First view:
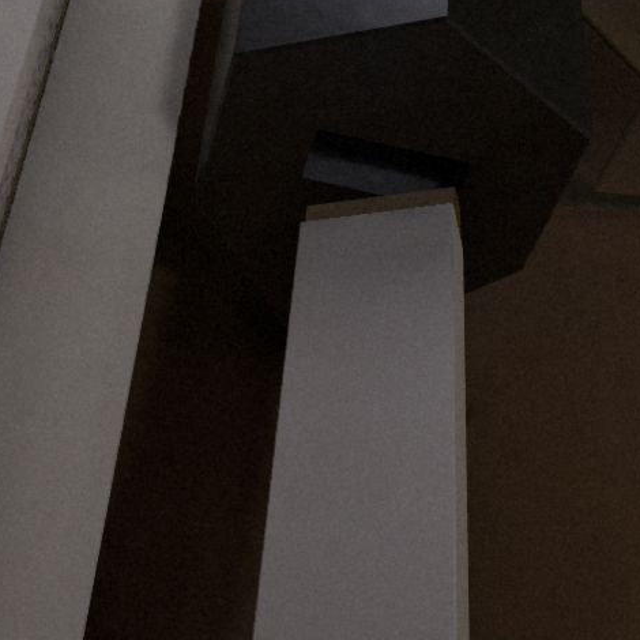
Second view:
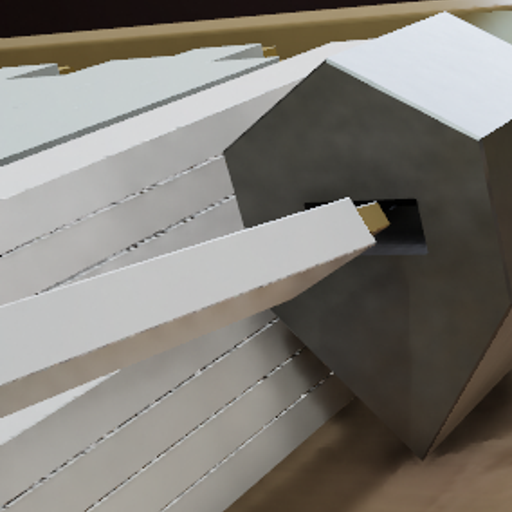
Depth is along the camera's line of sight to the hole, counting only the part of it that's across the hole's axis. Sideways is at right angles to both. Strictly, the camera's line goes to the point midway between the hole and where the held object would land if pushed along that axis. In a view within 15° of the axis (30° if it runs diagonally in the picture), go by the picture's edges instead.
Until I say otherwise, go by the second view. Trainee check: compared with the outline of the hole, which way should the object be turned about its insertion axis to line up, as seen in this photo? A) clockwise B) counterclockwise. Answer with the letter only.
A
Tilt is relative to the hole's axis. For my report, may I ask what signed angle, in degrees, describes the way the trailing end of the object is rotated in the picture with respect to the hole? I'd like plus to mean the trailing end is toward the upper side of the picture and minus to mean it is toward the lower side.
+8°
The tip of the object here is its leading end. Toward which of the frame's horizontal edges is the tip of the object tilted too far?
Toward the bottom edge
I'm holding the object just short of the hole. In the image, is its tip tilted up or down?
Down
